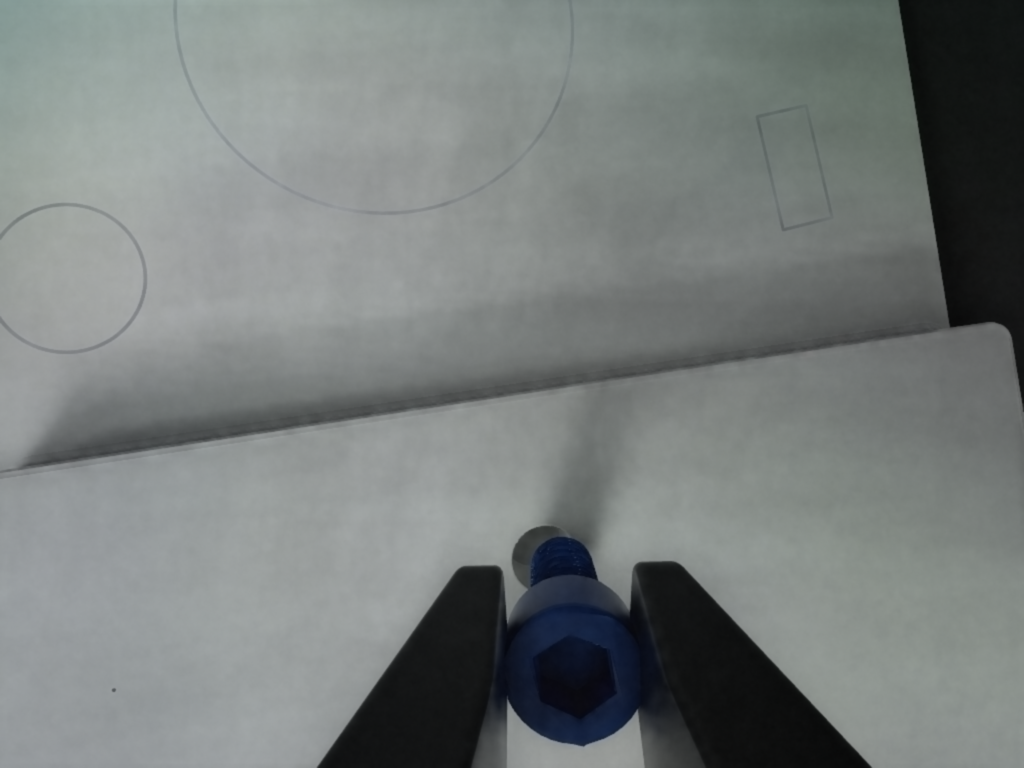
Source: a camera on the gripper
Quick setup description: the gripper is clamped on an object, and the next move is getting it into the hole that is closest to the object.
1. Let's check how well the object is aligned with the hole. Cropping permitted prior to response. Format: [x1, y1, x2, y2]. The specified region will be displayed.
[410, 500, 630, 720]
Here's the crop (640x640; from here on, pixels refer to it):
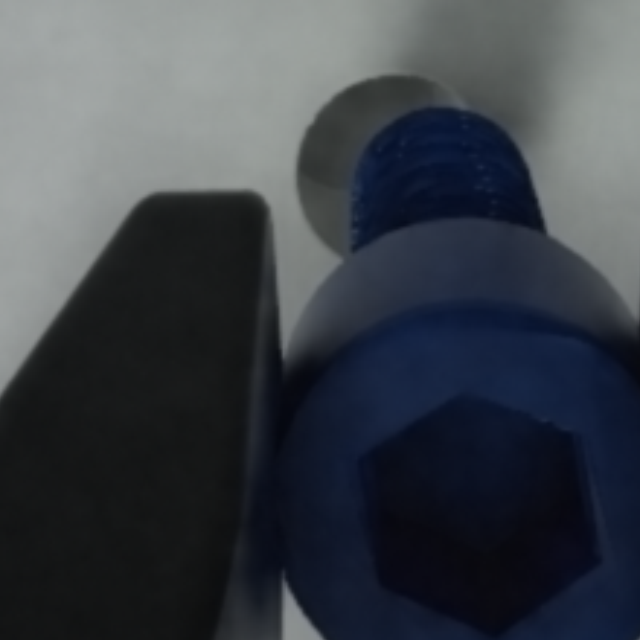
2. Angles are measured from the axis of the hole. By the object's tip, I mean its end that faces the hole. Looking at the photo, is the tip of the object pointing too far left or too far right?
It's pointing too far right.
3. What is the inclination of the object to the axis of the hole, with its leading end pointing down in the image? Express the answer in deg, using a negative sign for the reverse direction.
-4
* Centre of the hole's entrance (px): x=393, y=172
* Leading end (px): x=441, y=191
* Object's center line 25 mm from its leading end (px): x=470, y=452
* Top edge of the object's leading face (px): x=441, y=101
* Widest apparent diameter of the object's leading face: 182 px
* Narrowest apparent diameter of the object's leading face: 175 px
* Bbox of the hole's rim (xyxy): [298, 76, 487, 269]
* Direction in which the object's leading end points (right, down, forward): [0.04, -0.05, 1.00]
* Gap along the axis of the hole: 3.3 mm
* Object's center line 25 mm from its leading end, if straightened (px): x=582, y=395
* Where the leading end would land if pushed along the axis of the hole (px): x=429, y=173
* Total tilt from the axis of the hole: 9°
